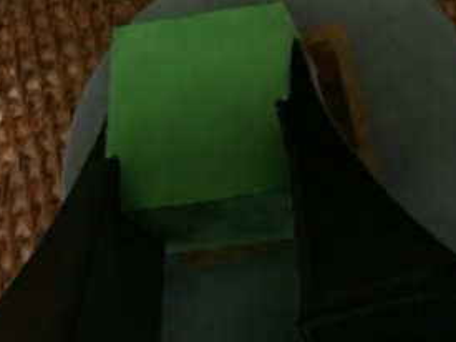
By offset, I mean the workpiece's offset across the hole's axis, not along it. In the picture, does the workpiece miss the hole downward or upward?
It misses downward in the picture.
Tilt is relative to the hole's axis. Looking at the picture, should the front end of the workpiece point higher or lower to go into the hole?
lower
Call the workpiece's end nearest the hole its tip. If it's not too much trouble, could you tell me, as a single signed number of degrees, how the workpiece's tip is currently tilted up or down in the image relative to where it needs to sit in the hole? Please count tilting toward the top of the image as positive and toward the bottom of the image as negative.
+1.8°
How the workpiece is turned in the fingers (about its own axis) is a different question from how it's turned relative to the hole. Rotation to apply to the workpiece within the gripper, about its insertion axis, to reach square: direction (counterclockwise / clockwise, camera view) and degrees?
counterclockwise, 7.2°
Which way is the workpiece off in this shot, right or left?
It's off to the left.
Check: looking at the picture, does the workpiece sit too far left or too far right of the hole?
Too far left
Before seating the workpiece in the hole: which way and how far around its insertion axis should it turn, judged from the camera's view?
counterclockwise 7.4°
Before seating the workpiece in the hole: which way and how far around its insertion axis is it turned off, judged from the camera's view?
clockwise 7.4°
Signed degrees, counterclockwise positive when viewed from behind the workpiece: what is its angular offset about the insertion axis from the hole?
-7.4
